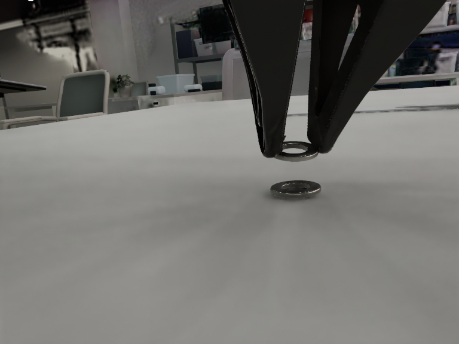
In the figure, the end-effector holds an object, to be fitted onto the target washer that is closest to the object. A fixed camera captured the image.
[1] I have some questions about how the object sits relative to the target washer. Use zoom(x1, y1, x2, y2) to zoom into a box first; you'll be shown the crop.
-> zoom(230, 120, 330, 220)
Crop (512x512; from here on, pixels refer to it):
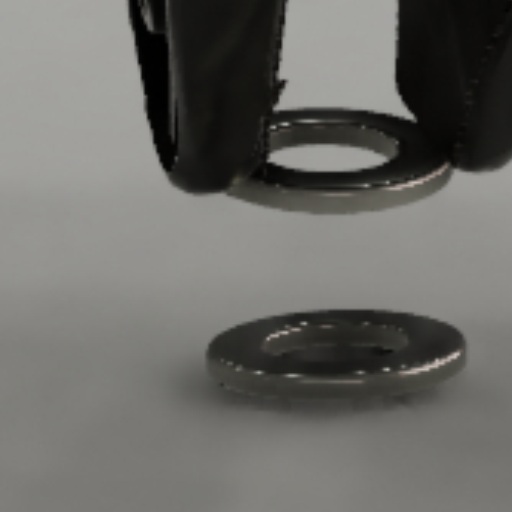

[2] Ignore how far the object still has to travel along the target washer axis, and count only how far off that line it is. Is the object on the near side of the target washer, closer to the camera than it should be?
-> No

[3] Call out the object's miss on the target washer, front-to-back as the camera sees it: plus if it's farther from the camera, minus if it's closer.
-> +8.8 mm

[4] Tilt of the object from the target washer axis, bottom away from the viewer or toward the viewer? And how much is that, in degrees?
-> 10 deg away

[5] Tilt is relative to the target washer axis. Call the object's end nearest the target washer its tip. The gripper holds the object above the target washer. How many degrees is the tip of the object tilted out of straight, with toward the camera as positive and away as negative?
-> -10°

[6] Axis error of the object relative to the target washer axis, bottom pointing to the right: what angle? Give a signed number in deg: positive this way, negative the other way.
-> -4

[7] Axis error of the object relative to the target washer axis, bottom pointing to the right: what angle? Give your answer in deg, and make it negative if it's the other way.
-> -4

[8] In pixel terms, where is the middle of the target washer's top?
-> (334, 338)

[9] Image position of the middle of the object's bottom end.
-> (325, 168)

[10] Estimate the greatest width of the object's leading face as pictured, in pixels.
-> 251

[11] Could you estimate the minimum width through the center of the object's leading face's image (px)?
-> 86

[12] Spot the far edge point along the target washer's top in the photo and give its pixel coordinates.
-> (333, 307)

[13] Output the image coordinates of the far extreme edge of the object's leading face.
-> (325, 128)

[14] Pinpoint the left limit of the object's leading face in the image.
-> (201, 167)

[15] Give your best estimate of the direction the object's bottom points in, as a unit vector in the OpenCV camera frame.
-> [0.04, 0.92, 0.39]

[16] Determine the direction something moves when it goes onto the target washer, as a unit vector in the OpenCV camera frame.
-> [0.08, 0.97, 0.22]

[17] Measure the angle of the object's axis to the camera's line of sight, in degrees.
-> 70

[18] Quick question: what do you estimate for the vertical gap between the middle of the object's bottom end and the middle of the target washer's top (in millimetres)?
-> 11.5

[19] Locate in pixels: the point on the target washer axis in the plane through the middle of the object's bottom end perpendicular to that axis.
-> (328, 189)

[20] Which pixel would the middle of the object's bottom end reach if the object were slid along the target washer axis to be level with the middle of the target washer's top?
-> (331, 310)
